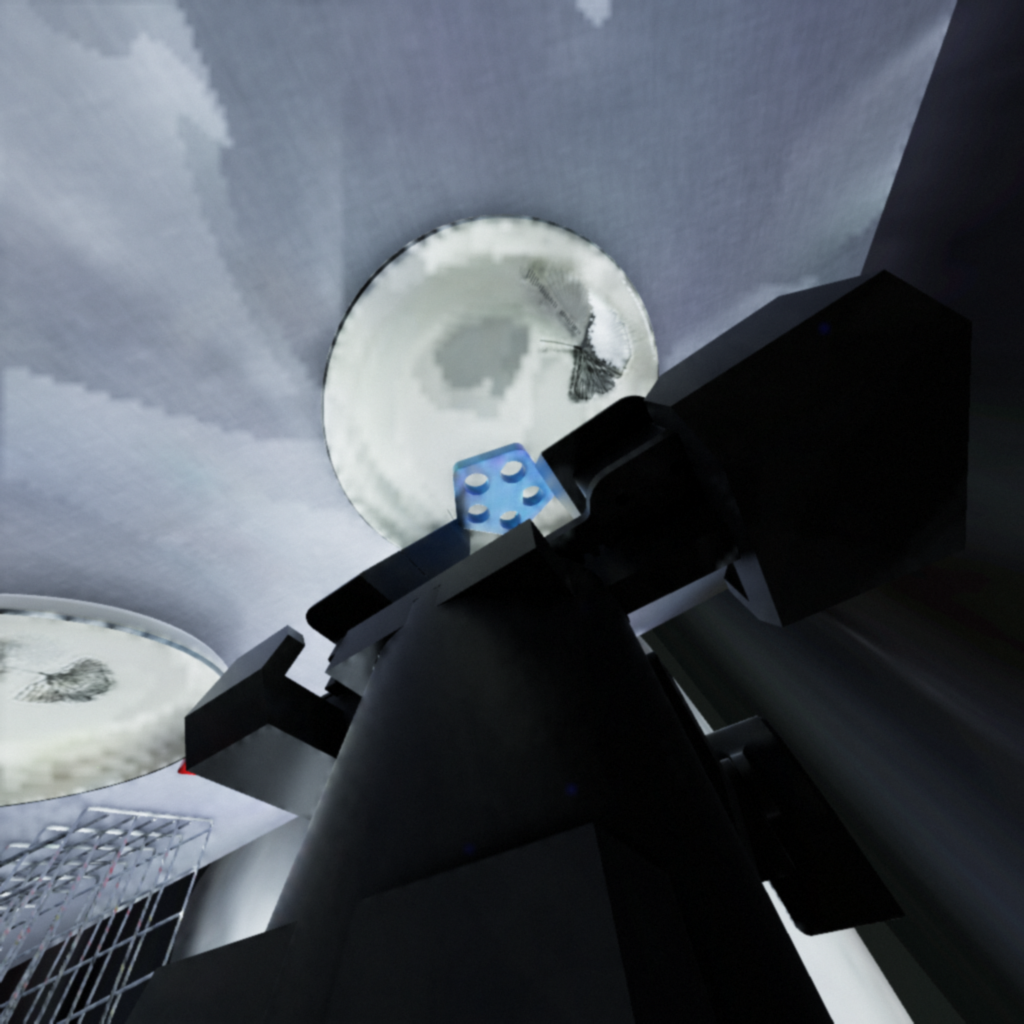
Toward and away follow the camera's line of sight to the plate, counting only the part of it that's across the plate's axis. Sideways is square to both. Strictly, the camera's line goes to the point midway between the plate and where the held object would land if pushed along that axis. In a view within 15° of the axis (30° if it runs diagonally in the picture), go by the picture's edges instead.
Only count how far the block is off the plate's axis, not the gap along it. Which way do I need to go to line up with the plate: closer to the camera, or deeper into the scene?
Closer to the camera.
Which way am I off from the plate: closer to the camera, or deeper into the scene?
Deeper into the scene.
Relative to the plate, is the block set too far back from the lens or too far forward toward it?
Too far back from the lens, 8.3 mm.
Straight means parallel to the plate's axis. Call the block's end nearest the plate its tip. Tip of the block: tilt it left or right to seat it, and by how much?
Left by 8°
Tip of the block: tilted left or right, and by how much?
Right by 8°
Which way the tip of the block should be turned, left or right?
It should be turned to the left.
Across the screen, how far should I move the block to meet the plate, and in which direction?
20.7 mm to the right
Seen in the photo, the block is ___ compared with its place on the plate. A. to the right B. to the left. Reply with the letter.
B
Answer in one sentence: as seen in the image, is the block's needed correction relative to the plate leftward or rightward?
Its needed correction is rightward.
